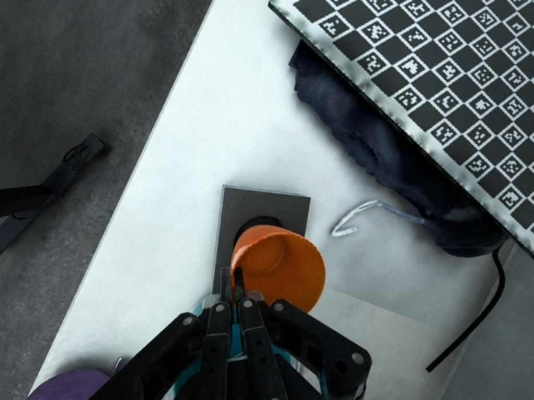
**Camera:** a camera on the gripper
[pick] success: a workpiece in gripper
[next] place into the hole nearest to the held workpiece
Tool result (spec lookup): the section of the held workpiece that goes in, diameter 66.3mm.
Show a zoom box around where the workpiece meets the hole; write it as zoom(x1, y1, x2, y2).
zoom(200, 200, 320, 320)
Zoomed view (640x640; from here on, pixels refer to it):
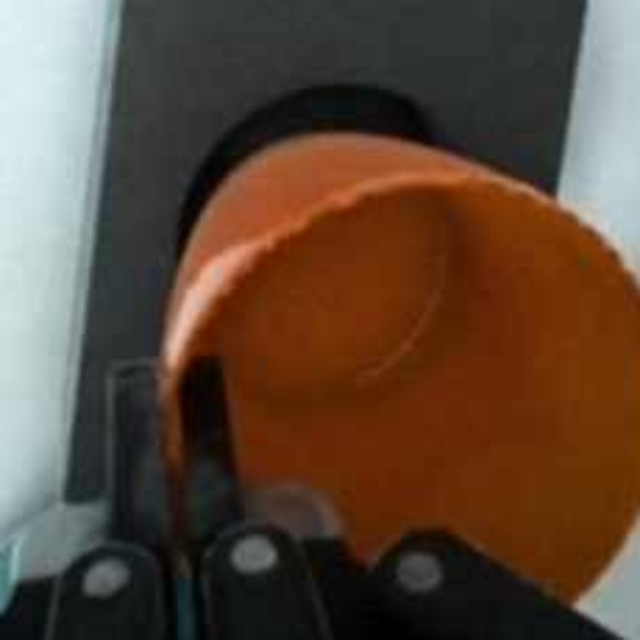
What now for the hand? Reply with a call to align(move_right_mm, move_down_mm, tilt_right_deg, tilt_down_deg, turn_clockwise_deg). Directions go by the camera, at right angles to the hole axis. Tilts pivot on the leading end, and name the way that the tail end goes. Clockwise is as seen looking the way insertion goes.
align(4.8, -1.8, 0, 0, 0)
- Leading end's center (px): [316, 254]
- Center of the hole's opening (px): [337, 241]
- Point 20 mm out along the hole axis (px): [361, 275]
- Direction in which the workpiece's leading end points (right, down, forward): [-0.24, -0.14, 0.96]
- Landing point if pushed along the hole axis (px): [314, 251]
